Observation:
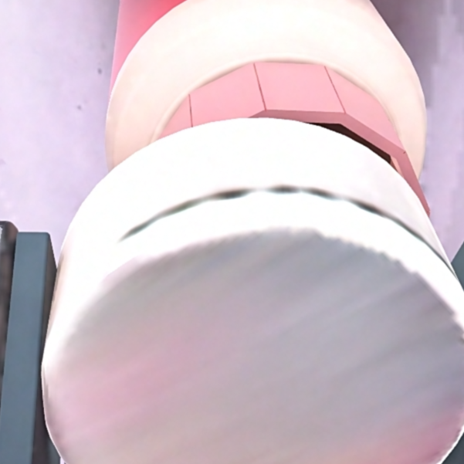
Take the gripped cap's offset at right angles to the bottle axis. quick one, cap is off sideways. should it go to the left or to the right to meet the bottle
to the right
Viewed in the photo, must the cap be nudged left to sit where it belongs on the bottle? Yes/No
No
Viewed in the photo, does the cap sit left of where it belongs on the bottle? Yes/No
Yes
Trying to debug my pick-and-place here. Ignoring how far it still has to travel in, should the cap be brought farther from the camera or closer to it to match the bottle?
Farther
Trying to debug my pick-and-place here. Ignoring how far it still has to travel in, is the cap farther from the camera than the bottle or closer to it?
Closer
